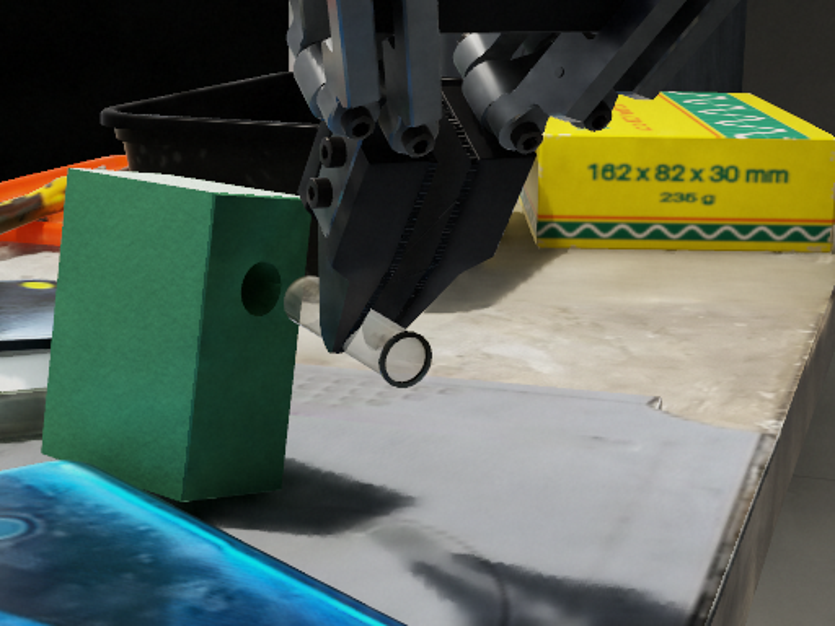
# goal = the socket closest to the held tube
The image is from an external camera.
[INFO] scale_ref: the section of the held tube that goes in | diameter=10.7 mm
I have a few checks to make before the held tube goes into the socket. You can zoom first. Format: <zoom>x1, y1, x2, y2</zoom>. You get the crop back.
<zoom>240, 150, 530, 440</zoom>
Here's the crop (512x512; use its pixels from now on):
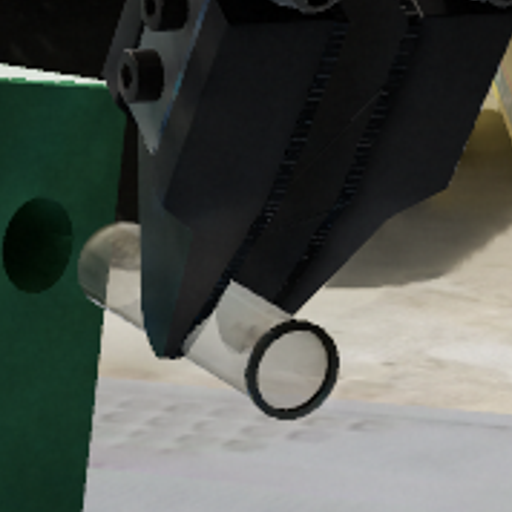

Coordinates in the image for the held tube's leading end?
(118, 264)

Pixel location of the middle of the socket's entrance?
(38, 245)

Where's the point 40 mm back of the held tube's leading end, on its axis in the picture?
(276, 360)

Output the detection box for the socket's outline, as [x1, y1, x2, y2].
[1, 196, 73, 293]

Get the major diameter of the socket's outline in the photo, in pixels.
98 px

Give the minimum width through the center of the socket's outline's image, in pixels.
69 px

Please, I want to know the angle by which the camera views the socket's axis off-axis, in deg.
45 degrees

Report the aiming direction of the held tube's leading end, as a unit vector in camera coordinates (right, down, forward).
[-0.48, -0.27, 0.83]

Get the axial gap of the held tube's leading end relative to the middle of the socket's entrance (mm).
13 mm

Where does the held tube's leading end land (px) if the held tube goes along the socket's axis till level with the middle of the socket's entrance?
(40, 247)

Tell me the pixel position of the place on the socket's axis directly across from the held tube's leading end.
(115, 261)

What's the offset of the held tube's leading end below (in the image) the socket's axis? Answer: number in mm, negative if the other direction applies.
0

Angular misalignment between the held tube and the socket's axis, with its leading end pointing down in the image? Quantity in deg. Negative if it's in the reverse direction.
-9

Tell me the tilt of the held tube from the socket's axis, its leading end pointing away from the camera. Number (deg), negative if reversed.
17

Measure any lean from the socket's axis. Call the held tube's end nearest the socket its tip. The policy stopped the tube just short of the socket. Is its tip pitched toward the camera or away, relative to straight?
Its tip is pitched away from the camera.
